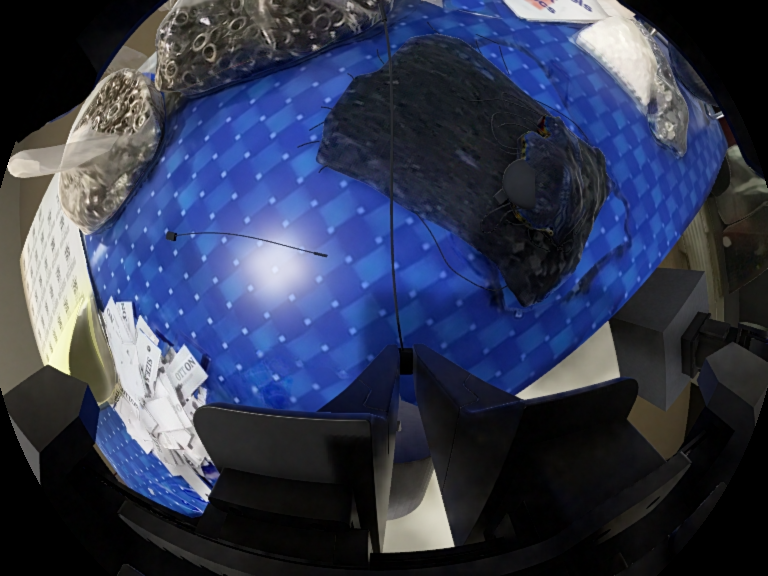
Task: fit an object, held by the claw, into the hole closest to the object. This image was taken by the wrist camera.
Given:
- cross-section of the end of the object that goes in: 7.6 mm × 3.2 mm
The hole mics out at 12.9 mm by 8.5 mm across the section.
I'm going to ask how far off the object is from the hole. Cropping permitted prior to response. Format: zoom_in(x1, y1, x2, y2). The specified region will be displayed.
zoom_in(320, 300, 520, 500)
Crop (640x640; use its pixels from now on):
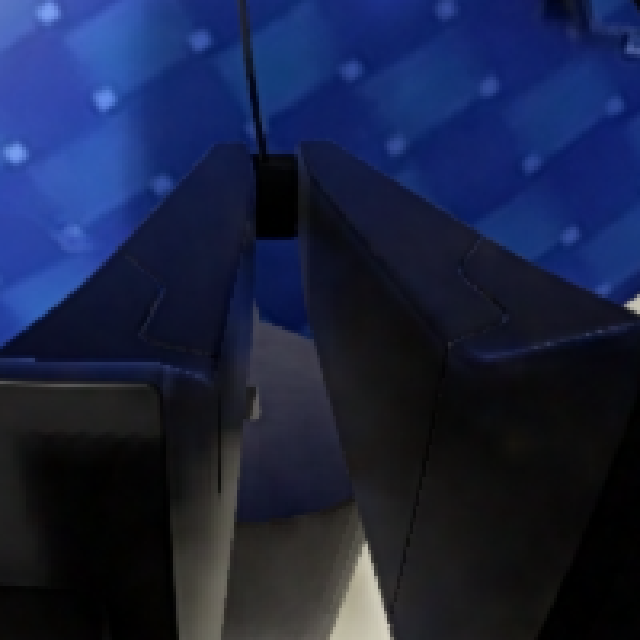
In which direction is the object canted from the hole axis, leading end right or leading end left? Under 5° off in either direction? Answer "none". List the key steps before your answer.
Leading end at (270, 233)
30 mm back along its center line: (275, 13)
If it were straight, that would be at (313, 1)
The difference has a component of 35.6 px left
At about 8.67 px/mm, that's 35.6 / 8.67 = 4.1 mm
Its tail end leans asin(4.1 / 30) = 8° that way, so its leading end points right
=> right
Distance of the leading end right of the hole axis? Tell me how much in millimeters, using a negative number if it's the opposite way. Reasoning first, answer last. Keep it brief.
Leading end at (270, 233), hole at (212, 398)
Gap along the axis ≈ 26.2 mm
Pushed straight in, it lands at (236, 401)
Its miss has a component of 23.7 px right
Scale that way ≈ 7.32 px/mm
Offset = 23.7 / 7.32 = 3.2 mm
=> +3.2
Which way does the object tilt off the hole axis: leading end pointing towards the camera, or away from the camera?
away
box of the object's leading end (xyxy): [242, 225, 298, 241]
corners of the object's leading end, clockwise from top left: (243, 225), (298, 226), (298, 241), (242, 240)
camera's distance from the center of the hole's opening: 12.4 cm
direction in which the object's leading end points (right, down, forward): [0.02, 0.95, 0.32]
